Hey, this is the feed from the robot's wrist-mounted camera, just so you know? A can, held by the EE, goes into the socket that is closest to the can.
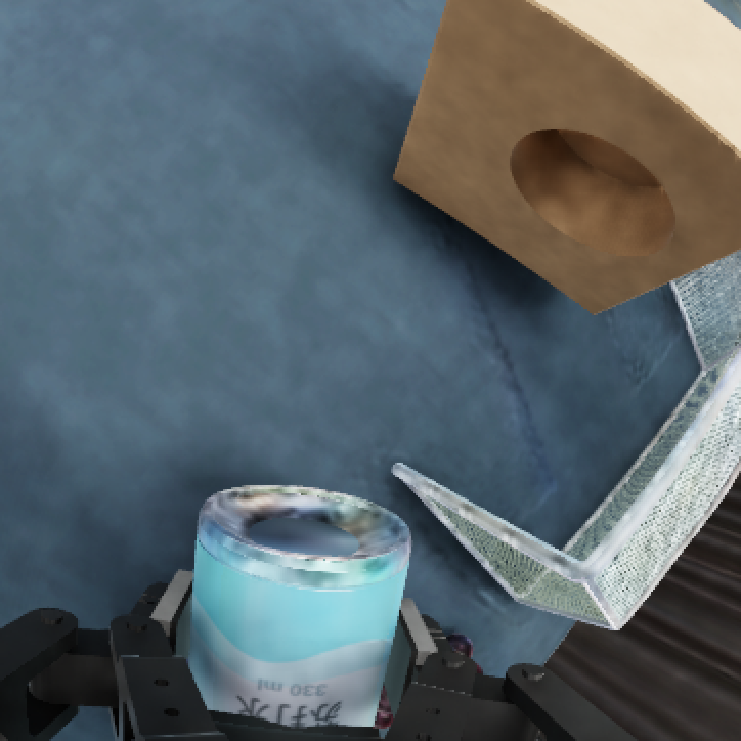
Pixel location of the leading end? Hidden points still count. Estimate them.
(307, 516)
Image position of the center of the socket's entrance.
(590, 197)
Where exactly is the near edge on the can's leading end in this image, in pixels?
(284, 555)
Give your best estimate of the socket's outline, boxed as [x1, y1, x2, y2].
[510, 129, 675, 256]
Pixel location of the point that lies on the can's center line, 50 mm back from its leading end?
(285, 673)
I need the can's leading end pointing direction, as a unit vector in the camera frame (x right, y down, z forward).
[0.13, -0.99, -0.05]
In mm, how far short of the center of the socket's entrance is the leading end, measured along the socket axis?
123 mm
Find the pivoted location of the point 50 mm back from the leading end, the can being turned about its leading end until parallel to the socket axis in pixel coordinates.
(205, 660)
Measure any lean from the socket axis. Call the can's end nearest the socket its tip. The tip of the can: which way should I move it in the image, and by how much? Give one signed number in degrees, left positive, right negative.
-24°
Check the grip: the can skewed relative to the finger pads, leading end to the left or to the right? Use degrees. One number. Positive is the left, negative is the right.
+1
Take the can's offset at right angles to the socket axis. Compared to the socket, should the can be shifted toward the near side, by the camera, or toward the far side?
Toward the far side, 4 mm.
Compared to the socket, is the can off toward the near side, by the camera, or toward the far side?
Toward the near side, 4 mm.
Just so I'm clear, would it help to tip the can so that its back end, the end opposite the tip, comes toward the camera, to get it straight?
Yes
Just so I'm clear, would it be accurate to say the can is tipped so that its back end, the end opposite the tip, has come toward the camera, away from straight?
No
